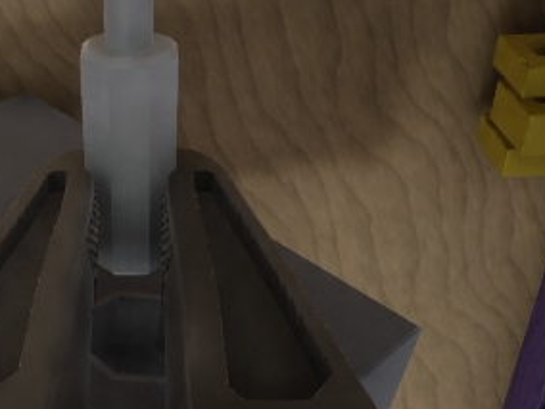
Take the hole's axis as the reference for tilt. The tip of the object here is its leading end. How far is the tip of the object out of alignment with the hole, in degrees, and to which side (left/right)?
6 degrees, right

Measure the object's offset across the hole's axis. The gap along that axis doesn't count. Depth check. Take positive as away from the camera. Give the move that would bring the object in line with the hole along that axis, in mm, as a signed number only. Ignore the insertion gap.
-5

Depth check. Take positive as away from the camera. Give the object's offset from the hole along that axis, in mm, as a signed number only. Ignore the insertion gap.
+5

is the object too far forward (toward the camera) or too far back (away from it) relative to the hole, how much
too far back, 5 mm

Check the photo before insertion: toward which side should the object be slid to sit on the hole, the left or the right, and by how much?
The right, 3 mm

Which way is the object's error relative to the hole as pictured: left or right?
Left

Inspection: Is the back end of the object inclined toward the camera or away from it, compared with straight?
The back end is inclined 2° away from the camera.
